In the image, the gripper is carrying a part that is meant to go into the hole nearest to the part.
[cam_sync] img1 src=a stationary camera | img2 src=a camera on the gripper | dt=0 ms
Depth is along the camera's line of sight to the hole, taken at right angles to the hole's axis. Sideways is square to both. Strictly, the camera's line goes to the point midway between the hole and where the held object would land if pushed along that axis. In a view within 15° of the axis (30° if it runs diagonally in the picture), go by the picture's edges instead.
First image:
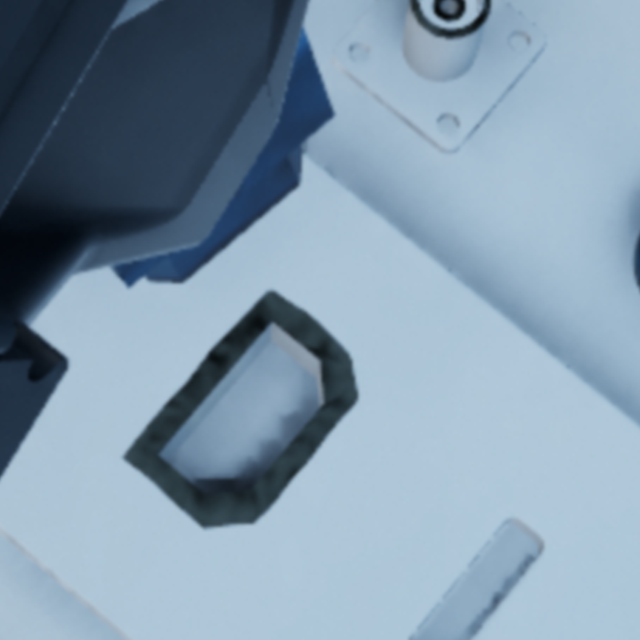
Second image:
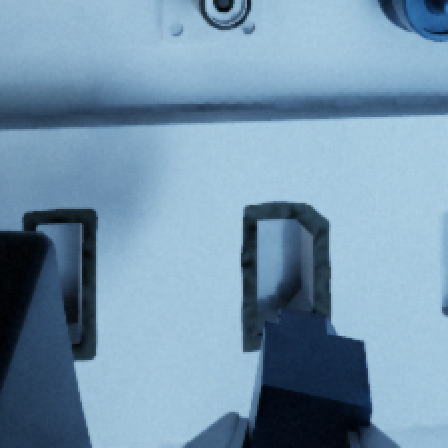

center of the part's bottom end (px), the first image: (212, 201)
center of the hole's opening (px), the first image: (251, 415)
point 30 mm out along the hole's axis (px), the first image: (252, 354)
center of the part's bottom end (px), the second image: (299, 378)
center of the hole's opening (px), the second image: (286, 276)
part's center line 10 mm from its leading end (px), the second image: (299, 418)
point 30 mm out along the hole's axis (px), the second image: (329, 352)
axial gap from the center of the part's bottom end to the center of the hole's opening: 49 mm
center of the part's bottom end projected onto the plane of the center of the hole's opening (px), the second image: (236, 249)
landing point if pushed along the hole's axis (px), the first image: (218, 329)
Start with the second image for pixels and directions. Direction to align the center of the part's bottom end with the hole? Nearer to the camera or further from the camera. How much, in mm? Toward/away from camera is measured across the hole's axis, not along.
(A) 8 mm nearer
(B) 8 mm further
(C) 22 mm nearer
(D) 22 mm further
B
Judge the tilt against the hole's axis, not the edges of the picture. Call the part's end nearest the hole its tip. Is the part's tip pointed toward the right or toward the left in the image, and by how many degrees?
Toward the right, 12°
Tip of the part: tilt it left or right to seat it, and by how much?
Left by 12°
